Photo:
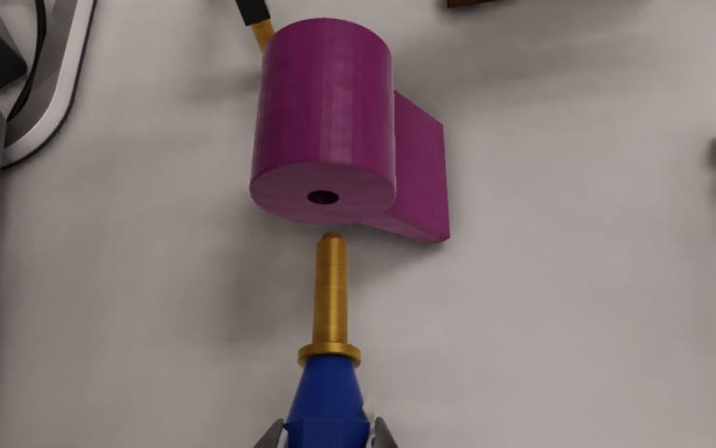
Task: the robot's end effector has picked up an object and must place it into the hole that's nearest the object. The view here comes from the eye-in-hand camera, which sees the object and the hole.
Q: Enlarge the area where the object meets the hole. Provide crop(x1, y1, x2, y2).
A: crop(230, 120, 470, 360)
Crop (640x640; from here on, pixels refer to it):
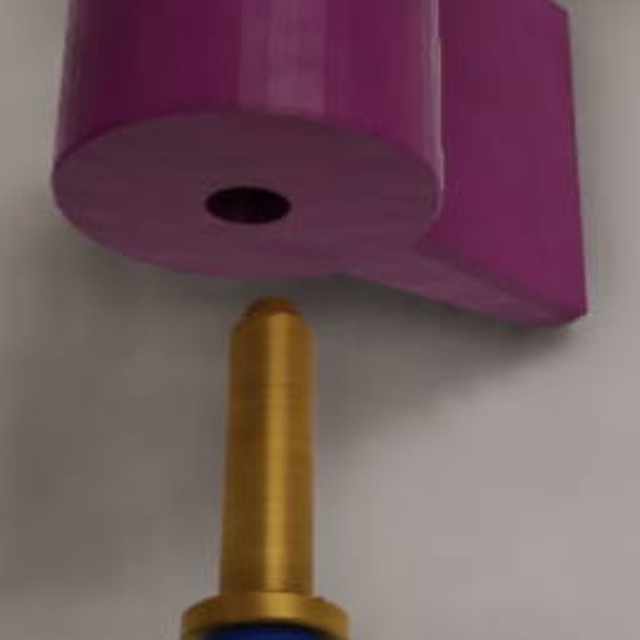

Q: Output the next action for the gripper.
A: Tilt the object's tail end 11° away from the camera, pivoting on its leading end. Shift the object 0.3 cm left and 0.4 cm away from the camera. Then slide it straight in.

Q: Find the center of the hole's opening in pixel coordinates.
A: (247, 206)

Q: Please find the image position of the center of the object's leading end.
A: (272, 308)

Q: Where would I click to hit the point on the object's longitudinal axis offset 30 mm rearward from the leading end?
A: (265, 613)

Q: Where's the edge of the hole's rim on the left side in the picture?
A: (204, 204)

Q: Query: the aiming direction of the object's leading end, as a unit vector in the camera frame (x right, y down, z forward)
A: [-0.01, -0.83, 0.55]
